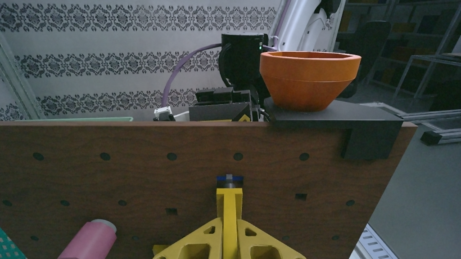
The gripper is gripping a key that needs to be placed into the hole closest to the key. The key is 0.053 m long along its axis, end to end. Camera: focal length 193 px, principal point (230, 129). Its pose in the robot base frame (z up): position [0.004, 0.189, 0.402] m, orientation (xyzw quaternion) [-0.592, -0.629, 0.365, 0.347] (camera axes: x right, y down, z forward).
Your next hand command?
Tilt the key's back end 3 degrees to the near side, pivoting on its leading end. Then guide it straight in.
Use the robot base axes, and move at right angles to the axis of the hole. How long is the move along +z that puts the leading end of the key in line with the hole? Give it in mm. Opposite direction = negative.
0
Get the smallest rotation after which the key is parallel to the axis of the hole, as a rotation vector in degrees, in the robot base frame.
[0, -3, -1]
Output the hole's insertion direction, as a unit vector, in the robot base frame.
[-1.00, -0.06, -0.02]
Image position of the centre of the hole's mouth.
(229, 181)
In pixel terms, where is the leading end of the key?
(229, 182)
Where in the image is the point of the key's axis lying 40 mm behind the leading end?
(229, 247)
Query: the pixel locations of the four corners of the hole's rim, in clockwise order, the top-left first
(215, 176), (243, 176), (243, 186), (216, 186)
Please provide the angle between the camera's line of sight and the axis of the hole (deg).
43 degrees
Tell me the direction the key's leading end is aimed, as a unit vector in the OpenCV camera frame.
[-0.02, -0.52, 0.85]
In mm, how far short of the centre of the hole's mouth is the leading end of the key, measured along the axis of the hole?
1 mm
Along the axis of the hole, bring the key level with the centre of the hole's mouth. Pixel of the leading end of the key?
(229, 181)
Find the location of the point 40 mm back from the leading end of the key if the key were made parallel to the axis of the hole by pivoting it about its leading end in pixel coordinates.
(228, 244)
